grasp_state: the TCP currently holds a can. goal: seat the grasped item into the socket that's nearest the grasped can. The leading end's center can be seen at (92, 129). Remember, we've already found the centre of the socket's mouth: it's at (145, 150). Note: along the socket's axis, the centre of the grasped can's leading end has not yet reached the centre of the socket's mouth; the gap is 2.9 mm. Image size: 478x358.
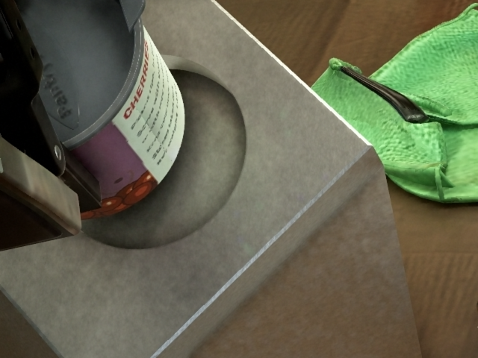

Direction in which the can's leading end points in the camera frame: [0.26, 0.35, 0.90]
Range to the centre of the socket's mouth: 48.6 cm
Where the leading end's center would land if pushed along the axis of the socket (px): (95, 132)
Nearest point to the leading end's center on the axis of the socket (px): (142, 147)
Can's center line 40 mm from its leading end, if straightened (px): (43, 80)
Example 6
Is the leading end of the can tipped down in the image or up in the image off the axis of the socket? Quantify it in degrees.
Down, 1°
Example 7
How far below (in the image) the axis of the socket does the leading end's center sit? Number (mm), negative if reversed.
-8
